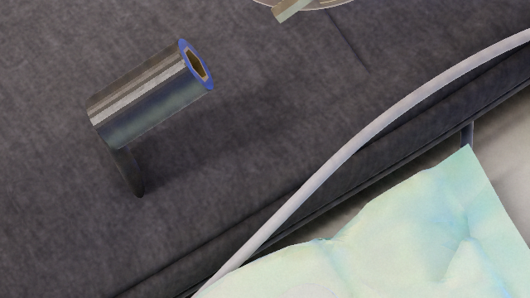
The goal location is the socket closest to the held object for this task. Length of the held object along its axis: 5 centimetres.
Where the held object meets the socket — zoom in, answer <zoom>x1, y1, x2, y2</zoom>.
<zoom>130, 0, 290, 160</zoom>
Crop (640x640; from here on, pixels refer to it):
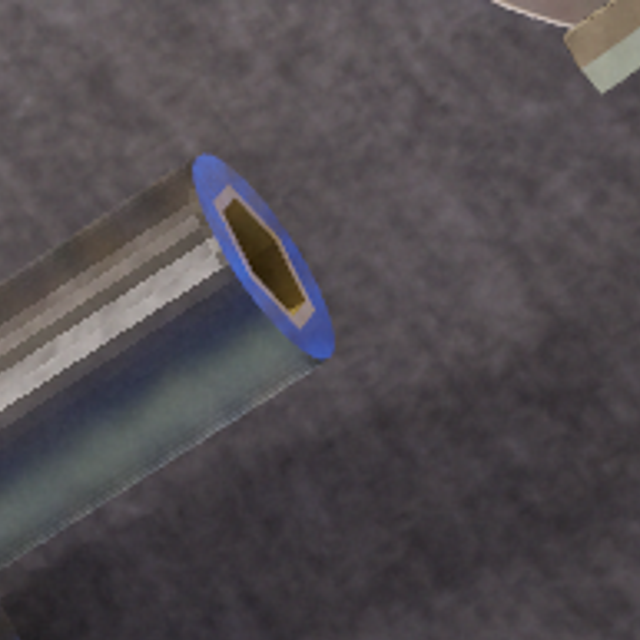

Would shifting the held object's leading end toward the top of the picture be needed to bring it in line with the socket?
Yes

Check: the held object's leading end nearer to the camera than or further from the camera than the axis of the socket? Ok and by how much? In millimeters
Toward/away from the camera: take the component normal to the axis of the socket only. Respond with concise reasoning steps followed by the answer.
Leading end at (583, 63), socket at (264, 256)
Gap along the axis ≈ 26.3 mm
Pushed straight in, it lands at (280, 258)
Its miss has a component of 12.1 px further from the camera
Scale that way ≈ 3.85 px/mm
Offset = 12.1 / 3.85 = 3.1 mm
So: 3.1 mm further

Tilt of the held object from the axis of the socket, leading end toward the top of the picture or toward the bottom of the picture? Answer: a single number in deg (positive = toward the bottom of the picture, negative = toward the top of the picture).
2
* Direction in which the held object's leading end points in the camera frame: [-0.80, 0.55, 0.22]
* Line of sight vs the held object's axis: 80°
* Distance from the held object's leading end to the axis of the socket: 3.2 mm
